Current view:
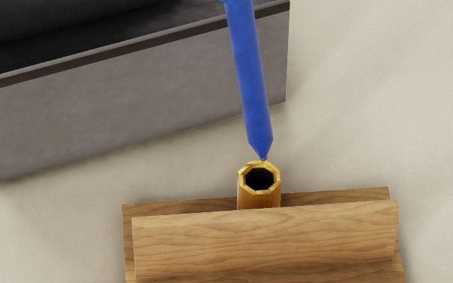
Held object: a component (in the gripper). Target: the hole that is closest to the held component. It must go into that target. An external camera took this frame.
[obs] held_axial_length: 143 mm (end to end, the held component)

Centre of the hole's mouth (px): (259,177)
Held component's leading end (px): (264,159)
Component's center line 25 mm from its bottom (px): (257,120)
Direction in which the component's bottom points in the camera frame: [0.12, 0.61, 0.78]
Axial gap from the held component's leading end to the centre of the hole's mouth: 3 mm
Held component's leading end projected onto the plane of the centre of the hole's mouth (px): (263,163)
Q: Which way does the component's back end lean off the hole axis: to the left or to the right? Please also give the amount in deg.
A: 7° left
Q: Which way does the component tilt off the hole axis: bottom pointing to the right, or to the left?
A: Right
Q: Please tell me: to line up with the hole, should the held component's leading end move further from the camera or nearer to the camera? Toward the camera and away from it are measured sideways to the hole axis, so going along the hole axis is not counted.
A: Nearer
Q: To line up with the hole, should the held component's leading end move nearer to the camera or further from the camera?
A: Nearer
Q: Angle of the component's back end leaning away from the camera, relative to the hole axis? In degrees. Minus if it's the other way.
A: 0
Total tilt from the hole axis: 7°
